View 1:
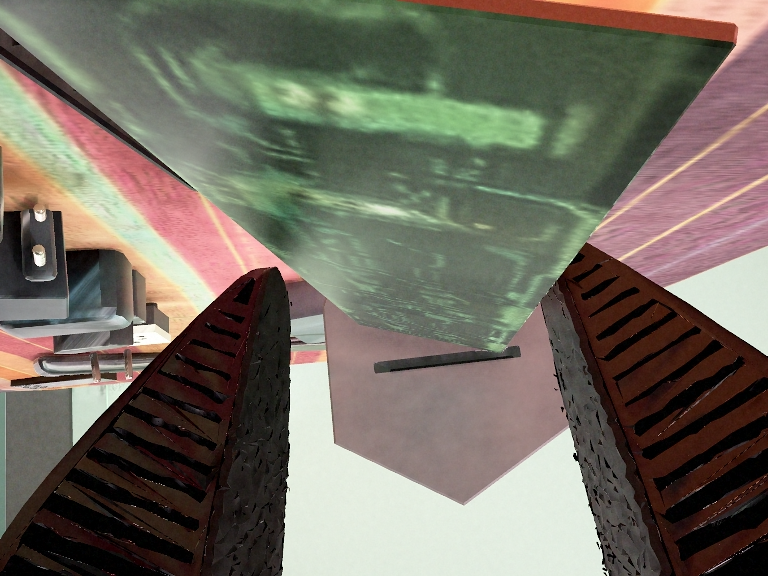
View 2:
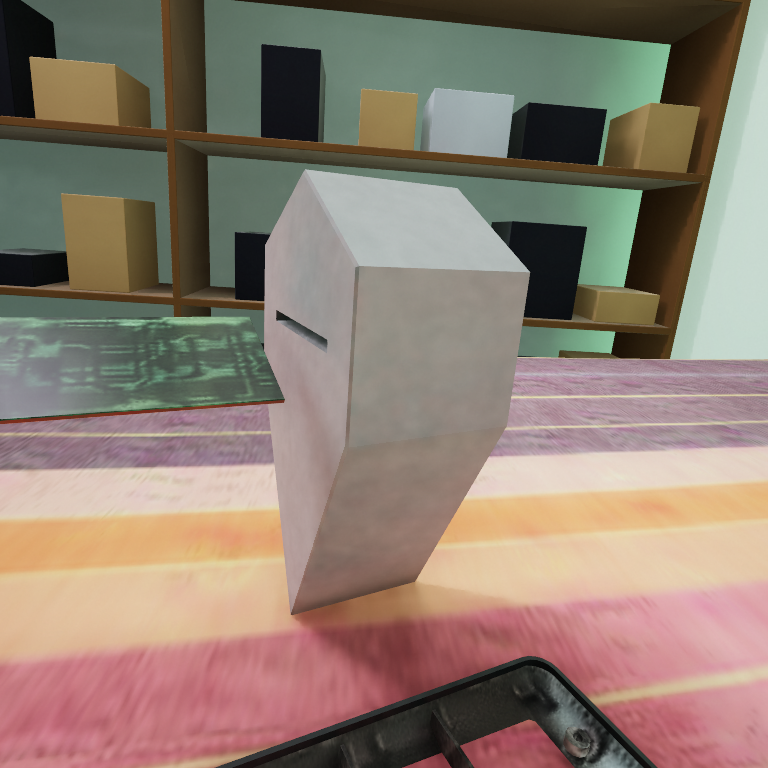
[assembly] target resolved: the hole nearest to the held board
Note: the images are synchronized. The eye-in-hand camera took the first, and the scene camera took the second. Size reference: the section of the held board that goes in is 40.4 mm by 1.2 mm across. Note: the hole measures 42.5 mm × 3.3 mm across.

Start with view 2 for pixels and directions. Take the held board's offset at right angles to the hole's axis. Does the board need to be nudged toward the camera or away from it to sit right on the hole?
Away from it

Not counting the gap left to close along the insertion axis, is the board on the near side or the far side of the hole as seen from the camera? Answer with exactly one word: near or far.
near

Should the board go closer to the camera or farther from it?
Farther

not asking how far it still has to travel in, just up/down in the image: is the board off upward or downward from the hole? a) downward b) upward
a

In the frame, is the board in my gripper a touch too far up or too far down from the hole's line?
down

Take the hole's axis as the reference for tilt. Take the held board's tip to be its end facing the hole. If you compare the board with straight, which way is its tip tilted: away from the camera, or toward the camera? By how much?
Toward the camera, 2 degrees

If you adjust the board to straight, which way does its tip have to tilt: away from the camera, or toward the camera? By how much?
Away from the camera, 2 degrees
